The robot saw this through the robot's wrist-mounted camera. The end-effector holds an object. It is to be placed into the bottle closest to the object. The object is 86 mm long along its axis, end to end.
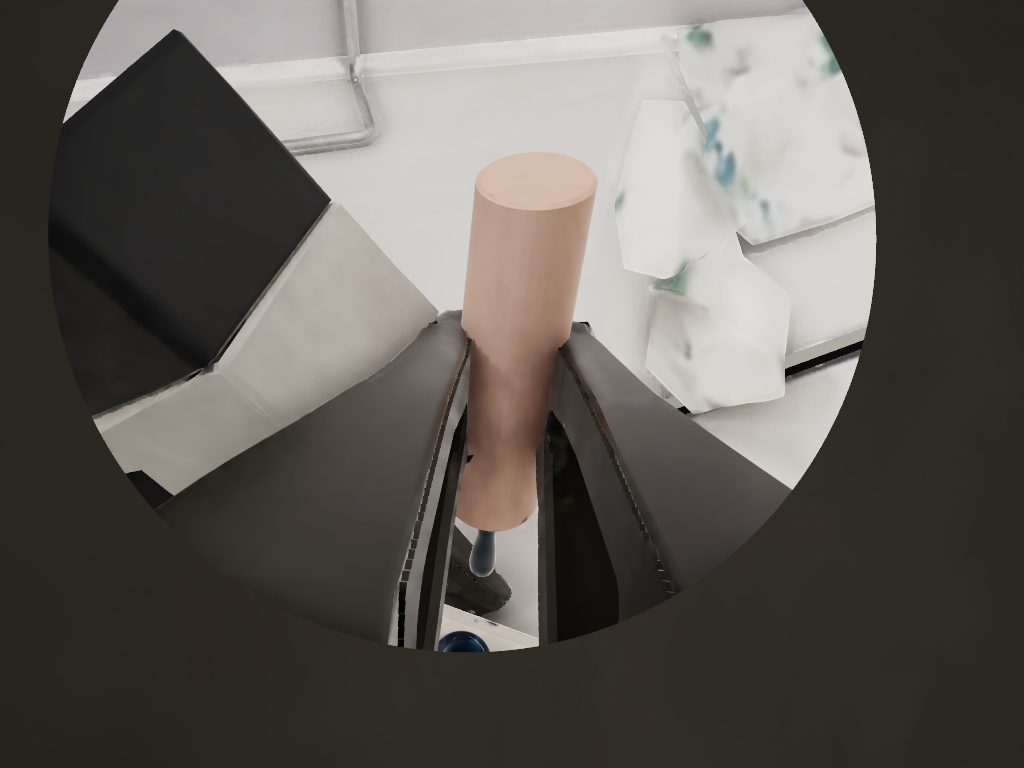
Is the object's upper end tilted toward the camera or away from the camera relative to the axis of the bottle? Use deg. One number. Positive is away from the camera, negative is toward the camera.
4
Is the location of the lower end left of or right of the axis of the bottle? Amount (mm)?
1.4 mm right
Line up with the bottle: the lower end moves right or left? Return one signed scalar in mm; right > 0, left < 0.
-1.4
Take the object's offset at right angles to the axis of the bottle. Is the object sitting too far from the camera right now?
Yes
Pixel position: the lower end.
(481, 569)
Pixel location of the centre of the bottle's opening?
(461, 658)
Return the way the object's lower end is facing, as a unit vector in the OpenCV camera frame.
[-0.10, 0.67, 0.74]
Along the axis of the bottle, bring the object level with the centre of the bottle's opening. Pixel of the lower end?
(477, 596)
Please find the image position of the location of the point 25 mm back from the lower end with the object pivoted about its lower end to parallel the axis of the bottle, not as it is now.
(491, 501)
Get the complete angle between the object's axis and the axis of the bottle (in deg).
4
